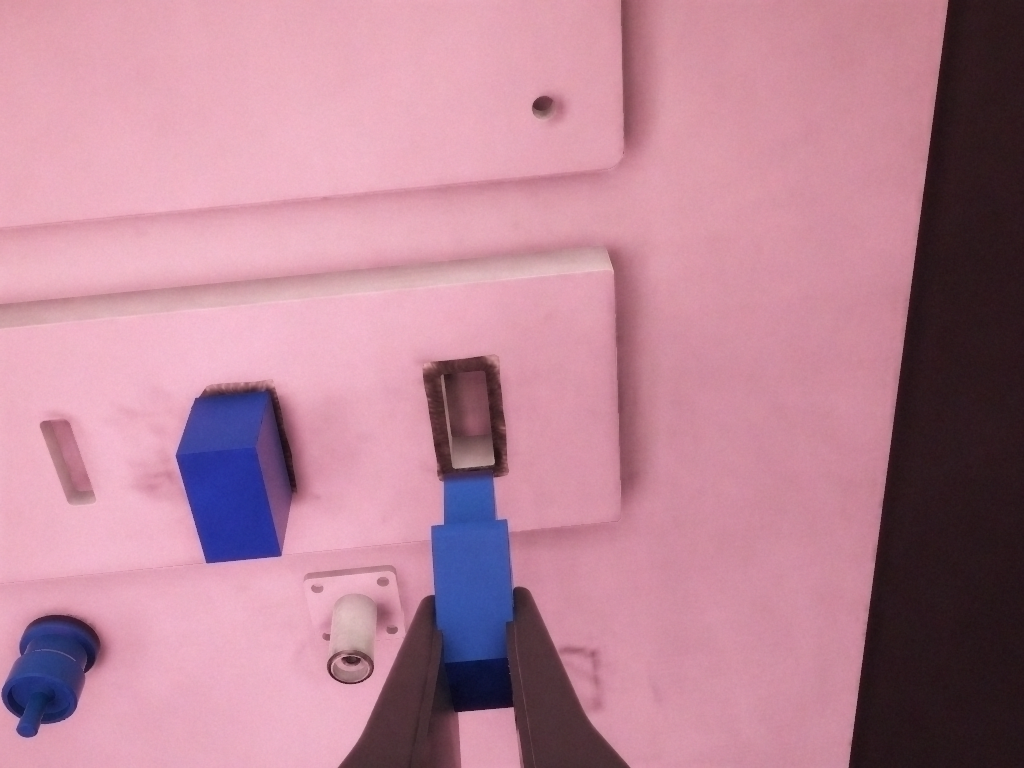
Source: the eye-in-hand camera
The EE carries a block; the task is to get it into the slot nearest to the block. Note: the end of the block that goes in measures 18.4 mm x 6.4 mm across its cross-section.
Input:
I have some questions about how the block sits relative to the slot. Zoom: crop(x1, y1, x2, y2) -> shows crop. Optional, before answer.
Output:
crop(130, 158, 740, 768)
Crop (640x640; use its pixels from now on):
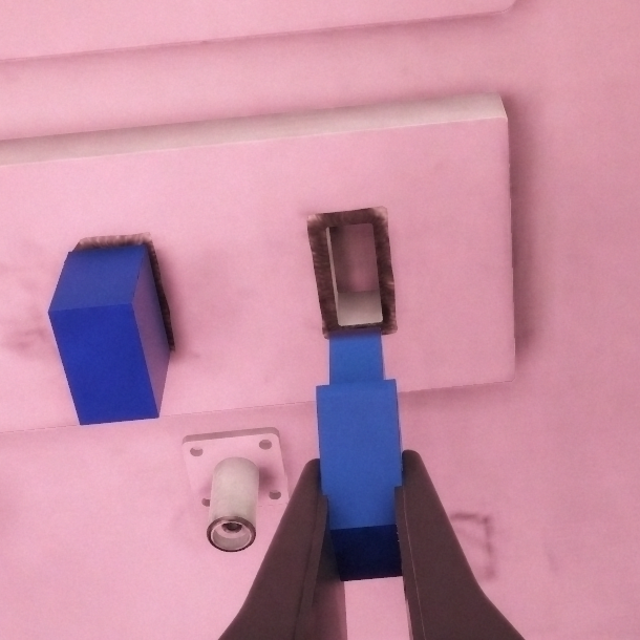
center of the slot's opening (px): (355,277)
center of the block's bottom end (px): (361,380)
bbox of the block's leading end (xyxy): [328, 326, 391, 430]
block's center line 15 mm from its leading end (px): (364,472)
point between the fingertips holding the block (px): (371,498)
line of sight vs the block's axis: 46 deg
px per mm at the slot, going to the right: 6.4
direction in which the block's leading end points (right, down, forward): [-0.06, -0.63, 0.78]

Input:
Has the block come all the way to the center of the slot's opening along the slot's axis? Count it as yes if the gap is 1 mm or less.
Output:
no
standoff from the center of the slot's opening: 33 mm
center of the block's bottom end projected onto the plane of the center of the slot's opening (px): (353,244)
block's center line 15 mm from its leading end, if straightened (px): (365,460)

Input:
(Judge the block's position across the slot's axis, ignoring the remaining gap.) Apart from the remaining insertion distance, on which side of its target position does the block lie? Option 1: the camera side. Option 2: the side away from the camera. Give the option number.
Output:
1

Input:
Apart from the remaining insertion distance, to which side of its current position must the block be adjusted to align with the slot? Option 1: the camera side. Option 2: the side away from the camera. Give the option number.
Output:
2

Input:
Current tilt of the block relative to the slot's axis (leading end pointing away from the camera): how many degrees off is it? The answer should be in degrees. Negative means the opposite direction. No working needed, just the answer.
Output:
-7

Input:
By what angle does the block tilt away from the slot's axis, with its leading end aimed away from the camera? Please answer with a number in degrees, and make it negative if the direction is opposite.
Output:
-7

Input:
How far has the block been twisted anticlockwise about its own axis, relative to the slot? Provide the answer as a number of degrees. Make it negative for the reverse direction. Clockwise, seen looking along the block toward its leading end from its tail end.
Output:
0

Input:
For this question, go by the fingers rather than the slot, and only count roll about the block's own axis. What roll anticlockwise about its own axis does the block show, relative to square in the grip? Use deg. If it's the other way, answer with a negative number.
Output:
-1
